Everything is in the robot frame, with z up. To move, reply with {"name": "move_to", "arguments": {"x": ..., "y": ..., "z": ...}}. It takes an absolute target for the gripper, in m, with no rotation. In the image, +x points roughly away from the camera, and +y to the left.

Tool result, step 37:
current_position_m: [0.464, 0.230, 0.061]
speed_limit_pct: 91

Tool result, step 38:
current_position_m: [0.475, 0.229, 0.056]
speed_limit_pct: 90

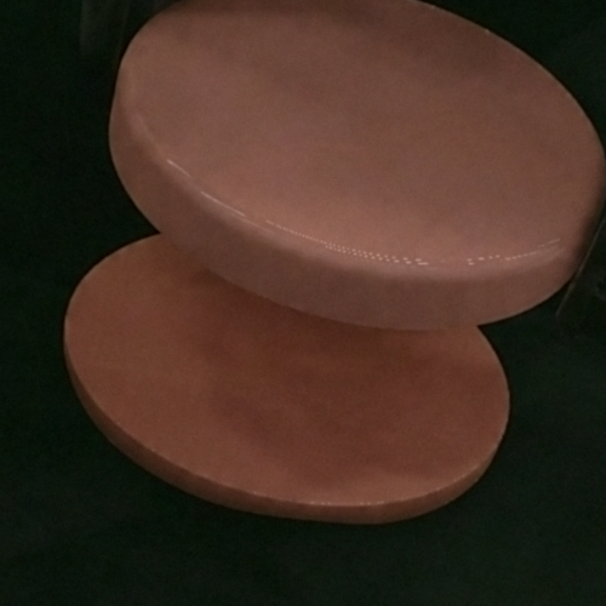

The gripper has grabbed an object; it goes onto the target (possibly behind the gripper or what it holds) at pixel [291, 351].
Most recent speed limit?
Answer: 90%
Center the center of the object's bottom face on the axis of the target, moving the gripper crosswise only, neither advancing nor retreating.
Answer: {"name": "move_to", "arguments": {"x": 0.478, "y": 0.231, "z": 0.056}}
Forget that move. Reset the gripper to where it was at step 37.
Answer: {"name": "move_to", "arguments": {"x": 0.464, "y": 0.230, "z": 0.061}}
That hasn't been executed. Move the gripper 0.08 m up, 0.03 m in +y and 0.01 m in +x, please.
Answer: {"name": "move_to", "arguments": {"x": 0.485, "y": 0.259, "z": 0.136}}
